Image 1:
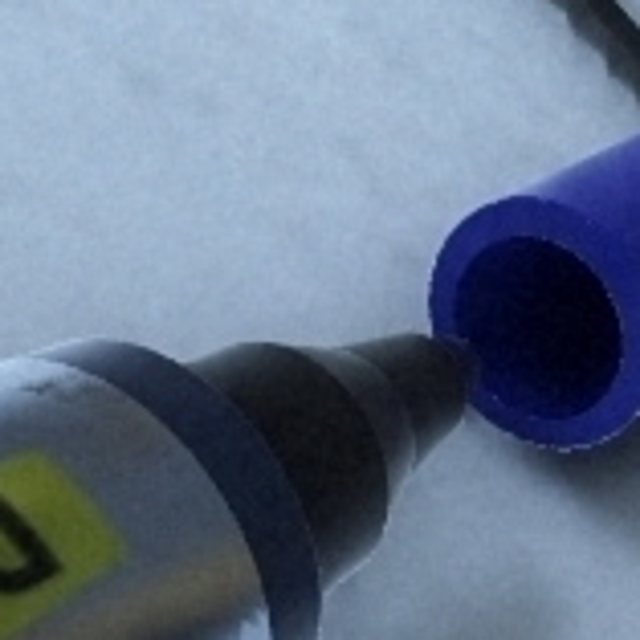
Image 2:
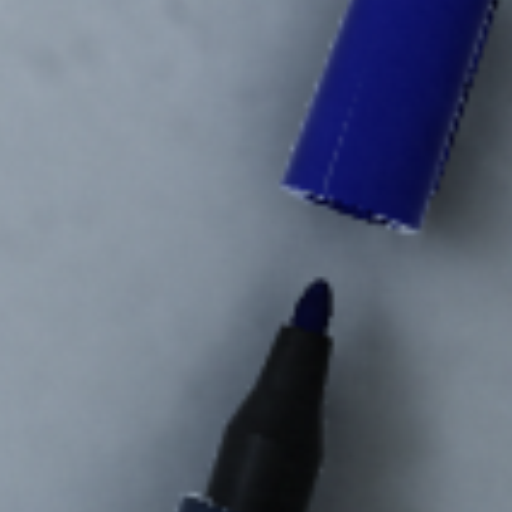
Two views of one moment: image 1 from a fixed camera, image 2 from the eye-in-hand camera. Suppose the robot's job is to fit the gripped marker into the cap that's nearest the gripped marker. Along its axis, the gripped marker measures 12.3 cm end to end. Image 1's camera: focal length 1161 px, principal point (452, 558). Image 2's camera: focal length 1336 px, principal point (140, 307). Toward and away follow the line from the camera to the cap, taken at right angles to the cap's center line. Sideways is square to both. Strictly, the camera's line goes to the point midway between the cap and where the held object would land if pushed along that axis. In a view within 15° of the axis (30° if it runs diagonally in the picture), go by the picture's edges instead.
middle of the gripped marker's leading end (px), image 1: (470, 356)
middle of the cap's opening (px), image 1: (535, 331)
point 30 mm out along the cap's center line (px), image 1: (261, 529)
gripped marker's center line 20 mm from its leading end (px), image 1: (290, 461)
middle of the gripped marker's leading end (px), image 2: (323, 278)
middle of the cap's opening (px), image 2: (348, 210)
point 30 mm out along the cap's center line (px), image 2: (270, 436)
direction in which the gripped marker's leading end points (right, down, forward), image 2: [0.30, -0.95, 0.09]
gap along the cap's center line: 9.1 mm
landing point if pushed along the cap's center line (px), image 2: (347, 208)
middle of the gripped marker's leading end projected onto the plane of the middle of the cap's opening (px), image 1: (538, 308)

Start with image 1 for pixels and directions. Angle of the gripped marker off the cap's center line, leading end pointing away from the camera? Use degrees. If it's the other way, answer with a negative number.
7

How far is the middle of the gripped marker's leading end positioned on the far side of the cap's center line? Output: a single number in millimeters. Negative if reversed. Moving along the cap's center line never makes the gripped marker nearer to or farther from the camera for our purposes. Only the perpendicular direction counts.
-1.3

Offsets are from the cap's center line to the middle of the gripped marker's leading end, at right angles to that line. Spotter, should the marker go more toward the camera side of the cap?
No

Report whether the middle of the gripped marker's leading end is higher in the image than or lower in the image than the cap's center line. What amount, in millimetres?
1.1 mm higher

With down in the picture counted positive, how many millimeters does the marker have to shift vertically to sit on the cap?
1.1 mm

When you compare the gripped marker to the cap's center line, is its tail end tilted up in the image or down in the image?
up

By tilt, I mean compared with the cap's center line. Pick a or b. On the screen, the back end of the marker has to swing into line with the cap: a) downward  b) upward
a
